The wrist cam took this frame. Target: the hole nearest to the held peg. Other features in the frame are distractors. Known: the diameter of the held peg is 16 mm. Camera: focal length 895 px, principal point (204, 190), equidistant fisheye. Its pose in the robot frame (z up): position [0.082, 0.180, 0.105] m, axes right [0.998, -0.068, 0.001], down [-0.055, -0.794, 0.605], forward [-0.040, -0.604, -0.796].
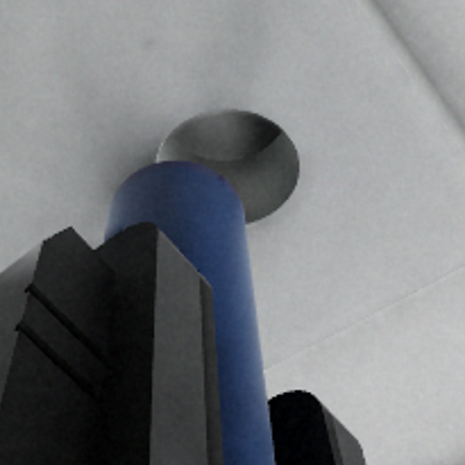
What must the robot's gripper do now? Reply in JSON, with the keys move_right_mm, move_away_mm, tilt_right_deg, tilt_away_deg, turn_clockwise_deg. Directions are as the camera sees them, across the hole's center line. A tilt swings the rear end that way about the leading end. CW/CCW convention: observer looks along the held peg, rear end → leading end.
{"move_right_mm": 6.0, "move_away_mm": -3.9, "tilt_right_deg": -1, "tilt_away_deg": 11, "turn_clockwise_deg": 0}
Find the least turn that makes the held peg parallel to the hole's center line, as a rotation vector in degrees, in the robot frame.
[11, -2, 0]
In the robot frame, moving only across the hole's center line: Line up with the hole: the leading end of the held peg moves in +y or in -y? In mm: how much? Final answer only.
4 mm +y
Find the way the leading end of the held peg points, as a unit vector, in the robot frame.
[-0.03, -0.18, -0.98]
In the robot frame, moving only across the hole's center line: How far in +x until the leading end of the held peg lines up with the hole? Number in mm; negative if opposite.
6
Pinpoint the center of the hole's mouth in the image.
(227, 171)
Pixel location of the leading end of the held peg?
(176, 220)
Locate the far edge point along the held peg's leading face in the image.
(177, 278)
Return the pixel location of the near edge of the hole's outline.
(228, 110)
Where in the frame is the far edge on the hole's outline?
(226, 226)
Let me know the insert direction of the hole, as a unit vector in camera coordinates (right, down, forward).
[0.00, -0.61, 0.80]
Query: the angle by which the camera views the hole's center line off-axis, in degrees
36
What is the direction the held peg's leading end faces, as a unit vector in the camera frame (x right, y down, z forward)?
[-0.02, -0.45, 0.89]
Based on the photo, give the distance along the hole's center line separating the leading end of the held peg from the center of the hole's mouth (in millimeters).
4
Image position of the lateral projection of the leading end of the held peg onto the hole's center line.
(228, 194)
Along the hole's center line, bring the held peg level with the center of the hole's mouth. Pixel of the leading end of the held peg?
(177, 197)
